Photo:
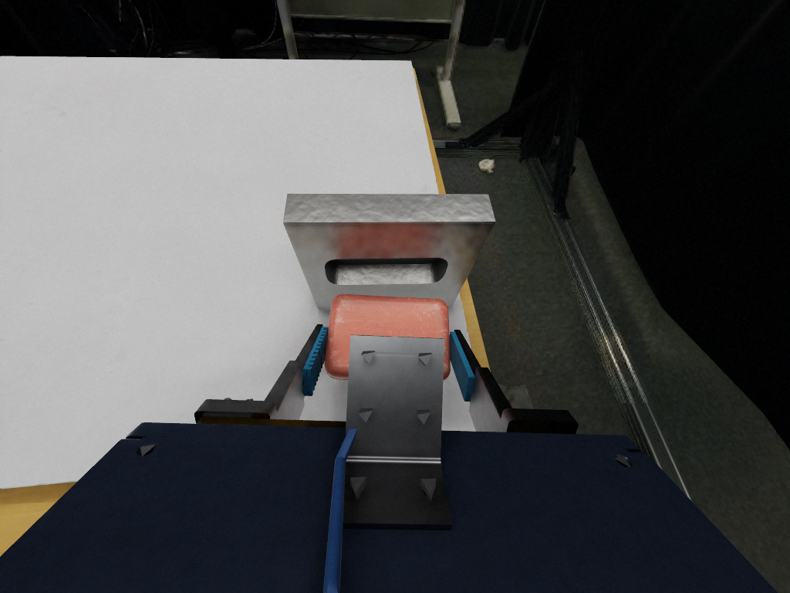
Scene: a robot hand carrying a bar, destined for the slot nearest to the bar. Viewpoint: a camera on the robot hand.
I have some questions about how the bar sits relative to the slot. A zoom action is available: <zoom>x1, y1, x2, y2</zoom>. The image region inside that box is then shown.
<zoom>300, 200, 510, 410</zoom>
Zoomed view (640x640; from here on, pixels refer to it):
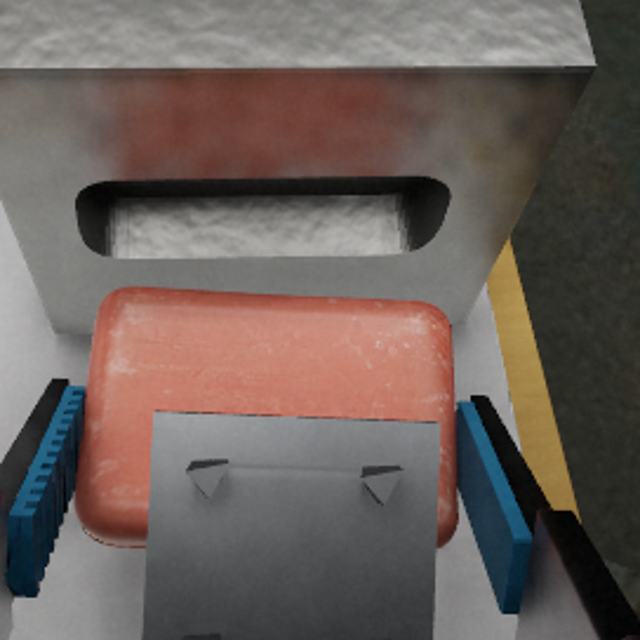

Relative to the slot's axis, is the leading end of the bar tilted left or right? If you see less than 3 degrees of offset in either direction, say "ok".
Right

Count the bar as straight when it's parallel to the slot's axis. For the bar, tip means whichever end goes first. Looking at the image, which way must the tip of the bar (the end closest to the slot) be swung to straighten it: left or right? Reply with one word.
left

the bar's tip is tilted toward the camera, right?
yes

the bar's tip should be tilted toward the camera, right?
no

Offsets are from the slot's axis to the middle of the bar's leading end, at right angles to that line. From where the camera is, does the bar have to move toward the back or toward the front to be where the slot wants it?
front

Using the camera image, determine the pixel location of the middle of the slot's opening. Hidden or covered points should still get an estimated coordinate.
[263, 220]

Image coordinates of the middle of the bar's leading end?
[273, 304]

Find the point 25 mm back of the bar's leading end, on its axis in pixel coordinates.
[269, 411]

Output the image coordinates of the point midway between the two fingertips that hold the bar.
[269, 424]

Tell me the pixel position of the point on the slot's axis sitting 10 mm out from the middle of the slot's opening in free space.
[265, 259]

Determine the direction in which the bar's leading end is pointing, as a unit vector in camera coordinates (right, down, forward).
[0.03, -0.92, 0.38]

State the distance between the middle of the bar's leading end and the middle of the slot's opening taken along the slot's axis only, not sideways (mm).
15 mm

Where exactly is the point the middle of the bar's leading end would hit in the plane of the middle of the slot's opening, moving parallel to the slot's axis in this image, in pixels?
[271, 247]

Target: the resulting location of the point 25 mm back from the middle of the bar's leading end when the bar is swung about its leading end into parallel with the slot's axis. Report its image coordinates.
[278, 407]

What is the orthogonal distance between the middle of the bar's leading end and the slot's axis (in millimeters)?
12 mm
